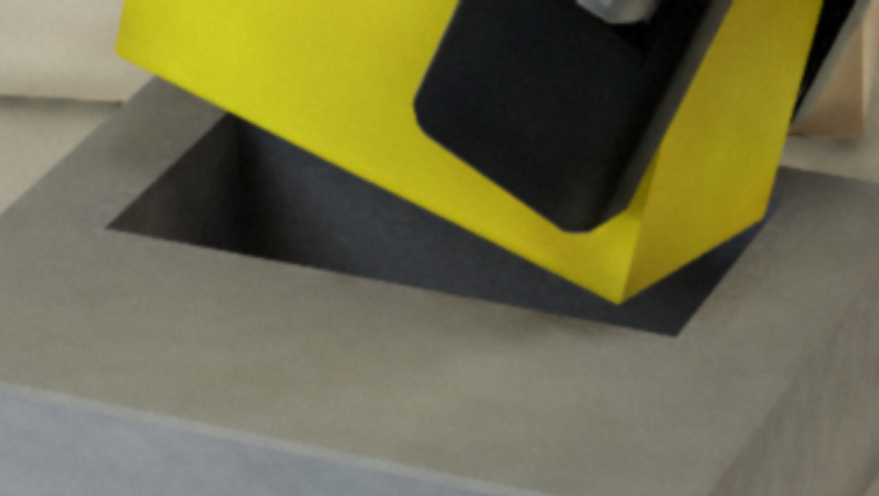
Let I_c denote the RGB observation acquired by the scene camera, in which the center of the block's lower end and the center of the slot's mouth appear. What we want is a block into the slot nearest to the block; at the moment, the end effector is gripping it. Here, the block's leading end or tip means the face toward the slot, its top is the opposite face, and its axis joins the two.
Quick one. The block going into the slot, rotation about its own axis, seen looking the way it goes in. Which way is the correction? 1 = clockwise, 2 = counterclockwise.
2

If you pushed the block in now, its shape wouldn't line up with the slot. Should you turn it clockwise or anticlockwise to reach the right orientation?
Turn it anticlockwise.

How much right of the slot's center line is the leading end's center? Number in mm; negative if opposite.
-0.4

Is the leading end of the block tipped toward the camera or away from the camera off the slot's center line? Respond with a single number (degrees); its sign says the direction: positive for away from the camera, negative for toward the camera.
0

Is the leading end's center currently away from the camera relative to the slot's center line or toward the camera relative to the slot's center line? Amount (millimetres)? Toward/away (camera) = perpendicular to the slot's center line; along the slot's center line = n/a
toward, 0.1 mm

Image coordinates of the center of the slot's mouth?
[444, 215]

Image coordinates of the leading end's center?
[437, 139]

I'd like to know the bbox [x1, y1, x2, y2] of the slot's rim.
[104, 105, 783, 337]

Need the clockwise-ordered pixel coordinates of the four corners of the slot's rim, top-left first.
[104, 228], [235, 105], [783, 202], [676, 337]

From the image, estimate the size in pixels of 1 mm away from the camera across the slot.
4.7

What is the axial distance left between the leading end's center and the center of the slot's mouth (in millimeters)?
8.6 mm

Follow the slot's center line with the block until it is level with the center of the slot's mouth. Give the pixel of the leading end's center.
[440, 215]
